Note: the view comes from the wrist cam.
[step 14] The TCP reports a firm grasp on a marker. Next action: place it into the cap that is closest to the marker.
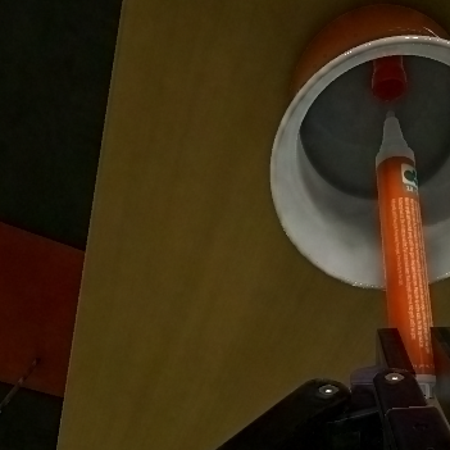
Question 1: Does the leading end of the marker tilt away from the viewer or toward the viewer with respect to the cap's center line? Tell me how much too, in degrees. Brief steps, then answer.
Leading end at (390, 112)
50 mm back along its center line: (399, 208)
If it were straight, that would be at (396, 218)
The difference has a component of 8.2 px toward the viewer
At about 0.96 px/mm, that's 8.2 / 0.96 = 8.5 mm
Its tail end leans asin(8.5 / 50) = 10° that way, so its leading end points away from the viewer
Answer: Away, 10 degrees
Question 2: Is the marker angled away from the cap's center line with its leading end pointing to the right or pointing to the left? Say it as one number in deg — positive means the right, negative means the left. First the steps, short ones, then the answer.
Leading end at (390, 112)
50 mm back along its center line: (399, 208)
If it were straight, that would be at (396, 218)
The difference has a component of 3.5 px to the right
At about 2.4 px/mm, that's 3.5 / 2.4 = 1.5 mm
Its tail end leans asin(1.5 / 50) = 2° that way, so its leading end points to the left
Answer: -2
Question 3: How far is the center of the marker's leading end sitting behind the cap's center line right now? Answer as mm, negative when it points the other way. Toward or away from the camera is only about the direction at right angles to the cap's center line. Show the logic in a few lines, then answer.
Leading end at (390, 112), cap at (389, 89)
Gap along the axis ≈ 6.8 mm
Pushed straight in, it lands at (389, 99)
Its miss has a component of 9.7 px away from the viewer
Scale that way ≈ 1.49 px/mm
Offset = 9.7 / 1.49 = 6.5 mm
Answer: 6.5
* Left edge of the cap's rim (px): (374, 91)
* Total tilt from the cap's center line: 10 degrees
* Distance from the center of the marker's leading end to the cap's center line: 6.5 mm
